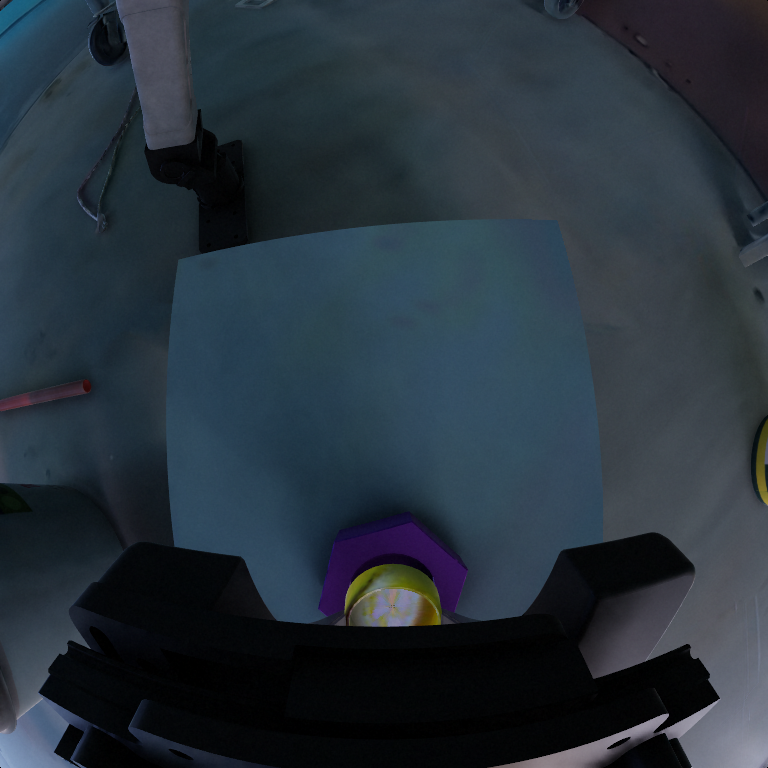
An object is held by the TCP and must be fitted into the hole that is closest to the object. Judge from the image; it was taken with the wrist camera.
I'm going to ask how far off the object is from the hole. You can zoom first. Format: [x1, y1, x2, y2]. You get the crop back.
[270, 510, 450, 690]
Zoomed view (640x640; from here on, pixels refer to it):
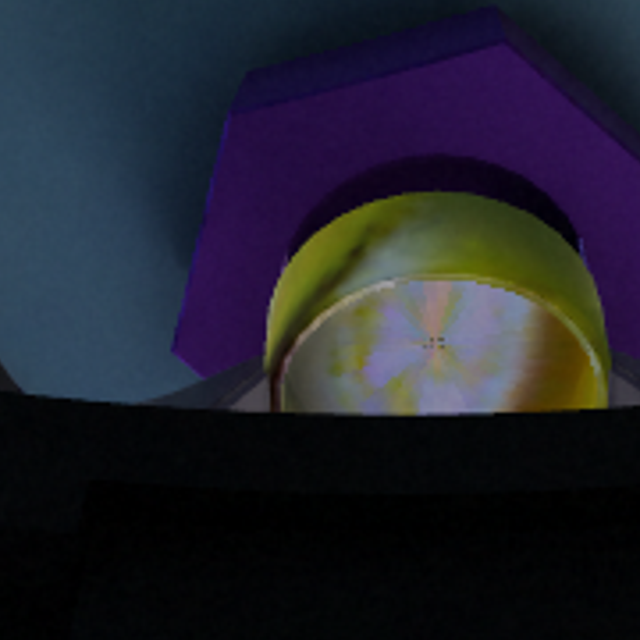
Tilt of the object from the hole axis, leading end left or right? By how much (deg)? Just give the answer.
left, 0.3°
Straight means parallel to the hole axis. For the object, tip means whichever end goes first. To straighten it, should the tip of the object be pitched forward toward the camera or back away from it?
The tip should be pitched back away from the camera.
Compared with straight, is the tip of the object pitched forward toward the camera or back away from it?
The tip is pitched forward toward the camera.
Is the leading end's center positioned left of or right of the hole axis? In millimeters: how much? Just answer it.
0 mm
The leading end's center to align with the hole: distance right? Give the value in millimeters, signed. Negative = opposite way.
0
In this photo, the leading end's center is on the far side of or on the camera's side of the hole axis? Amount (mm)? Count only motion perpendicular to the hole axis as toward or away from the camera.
camera's side, 3 mm
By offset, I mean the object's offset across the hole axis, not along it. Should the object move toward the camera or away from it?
away
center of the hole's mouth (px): (435, 294)
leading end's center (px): (435, 332)
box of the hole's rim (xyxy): [281, 154, 588, 422]
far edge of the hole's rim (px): (441, 422)
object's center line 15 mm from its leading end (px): (438, 399)
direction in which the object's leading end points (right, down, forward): [-0.01, 0.06, 1.00]
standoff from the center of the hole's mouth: 19 mm
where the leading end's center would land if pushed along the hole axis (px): (432, 273)
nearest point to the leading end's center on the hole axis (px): (438, 355)
